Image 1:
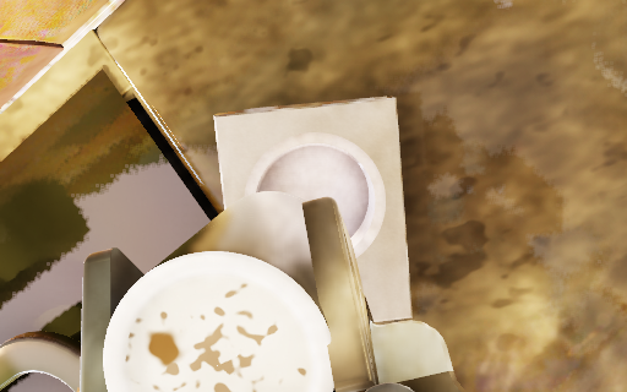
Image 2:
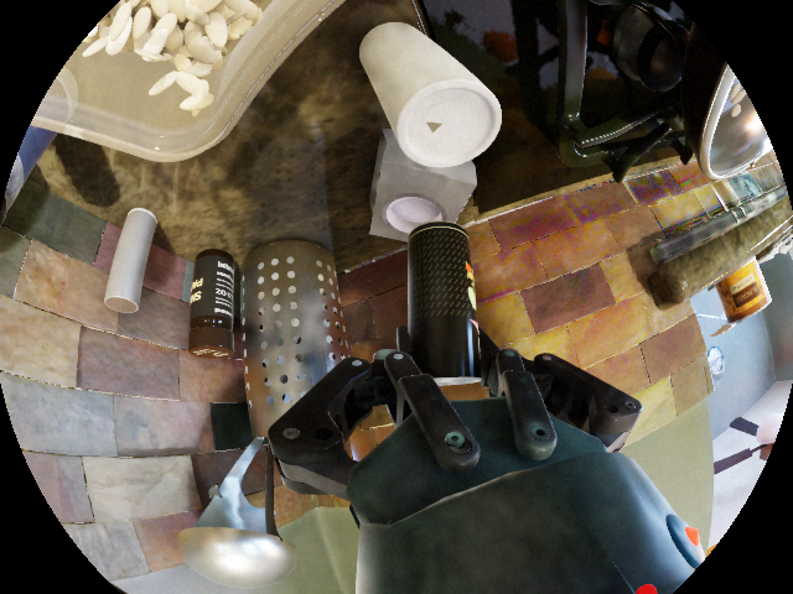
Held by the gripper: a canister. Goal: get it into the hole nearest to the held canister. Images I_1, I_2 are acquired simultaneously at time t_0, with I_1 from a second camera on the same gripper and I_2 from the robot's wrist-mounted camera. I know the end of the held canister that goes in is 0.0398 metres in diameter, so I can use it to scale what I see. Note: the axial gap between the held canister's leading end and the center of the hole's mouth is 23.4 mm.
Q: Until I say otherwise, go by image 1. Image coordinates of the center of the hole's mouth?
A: (315, 203)
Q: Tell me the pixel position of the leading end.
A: (273, 255)
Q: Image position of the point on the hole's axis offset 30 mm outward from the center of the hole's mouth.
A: (324, 219)
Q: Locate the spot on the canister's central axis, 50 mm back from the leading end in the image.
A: (248, 300)
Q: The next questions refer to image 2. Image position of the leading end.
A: (438, 238)
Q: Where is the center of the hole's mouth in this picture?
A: (413, 216)
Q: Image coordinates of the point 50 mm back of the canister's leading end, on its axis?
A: (443, 310)
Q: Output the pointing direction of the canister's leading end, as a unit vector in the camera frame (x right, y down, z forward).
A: [0.00, -0.93, 0.37]
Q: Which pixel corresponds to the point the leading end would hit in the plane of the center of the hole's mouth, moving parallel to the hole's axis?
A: (439, 212)
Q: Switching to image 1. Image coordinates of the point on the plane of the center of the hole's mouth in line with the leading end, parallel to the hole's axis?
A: (271, 239)
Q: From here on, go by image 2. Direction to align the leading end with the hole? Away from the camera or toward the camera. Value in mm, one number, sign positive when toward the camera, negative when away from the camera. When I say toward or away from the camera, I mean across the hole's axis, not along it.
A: -7.0
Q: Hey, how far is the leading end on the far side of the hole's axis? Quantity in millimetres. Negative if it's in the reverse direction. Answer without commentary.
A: -7.0
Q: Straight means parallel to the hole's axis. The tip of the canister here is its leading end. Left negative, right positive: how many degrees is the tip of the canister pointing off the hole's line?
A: -7°
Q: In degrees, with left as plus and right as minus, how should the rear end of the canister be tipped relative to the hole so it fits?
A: +7°
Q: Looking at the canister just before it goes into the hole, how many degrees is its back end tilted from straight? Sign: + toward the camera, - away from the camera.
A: -4°
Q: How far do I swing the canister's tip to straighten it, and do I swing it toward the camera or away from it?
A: 4°, away from the camera
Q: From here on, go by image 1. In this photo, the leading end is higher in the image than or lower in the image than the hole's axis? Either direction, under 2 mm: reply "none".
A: Lower
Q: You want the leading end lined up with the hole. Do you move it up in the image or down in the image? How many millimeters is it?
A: Up, 12.1 mm
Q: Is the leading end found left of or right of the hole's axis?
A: Left
